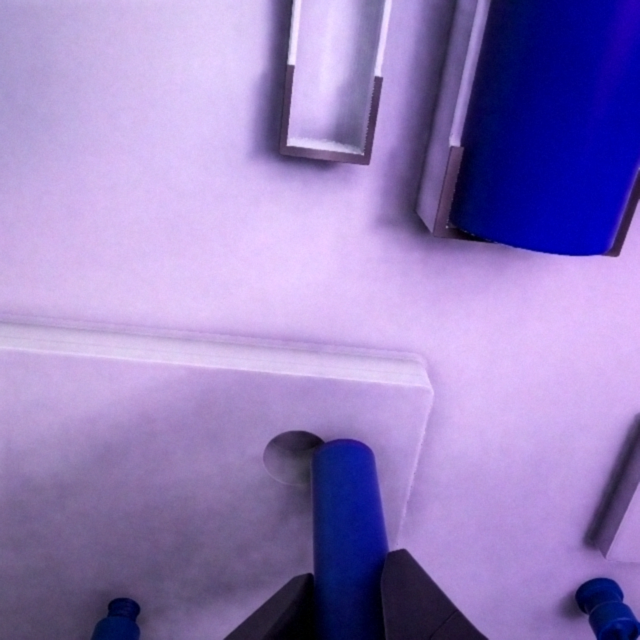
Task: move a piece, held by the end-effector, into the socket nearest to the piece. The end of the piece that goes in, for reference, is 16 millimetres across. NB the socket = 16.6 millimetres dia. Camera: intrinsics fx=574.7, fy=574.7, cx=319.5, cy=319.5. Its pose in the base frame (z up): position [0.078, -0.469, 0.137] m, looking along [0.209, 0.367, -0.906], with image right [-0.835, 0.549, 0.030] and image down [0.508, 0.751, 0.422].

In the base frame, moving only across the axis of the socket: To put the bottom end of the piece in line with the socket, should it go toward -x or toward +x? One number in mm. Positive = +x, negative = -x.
10.4
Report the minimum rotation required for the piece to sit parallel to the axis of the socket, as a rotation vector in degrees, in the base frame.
[7, -4, 0]
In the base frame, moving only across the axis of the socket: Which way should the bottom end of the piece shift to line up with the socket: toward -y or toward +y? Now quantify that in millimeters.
-y, 4.9 mm
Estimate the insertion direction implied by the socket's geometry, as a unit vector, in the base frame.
[0.00, 0.00, -1.00]
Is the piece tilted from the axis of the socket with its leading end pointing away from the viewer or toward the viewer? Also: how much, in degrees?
toward, 7.9°
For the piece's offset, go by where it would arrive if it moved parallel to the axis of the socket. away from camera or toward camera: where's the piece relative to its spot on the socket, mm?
toward camera, 1.1 mm
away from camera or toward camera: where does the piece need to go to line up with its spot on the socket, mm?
away from camera, 1.1 mm
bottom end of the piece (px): (342, 460)
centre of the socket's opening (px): (296, 458)
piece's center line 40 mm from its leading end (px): (356, 619)
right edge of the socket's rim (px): (330, 457)
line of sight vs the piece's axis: 46.8°
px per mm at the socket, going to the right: 4.0
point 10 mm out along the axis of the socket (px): (296, 485)
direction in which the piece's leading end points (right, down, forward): [-0.03, -0.54, 0.84]
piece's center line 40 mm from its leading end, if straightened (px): (357, 601)
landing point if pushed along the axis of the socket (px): (341, 452)
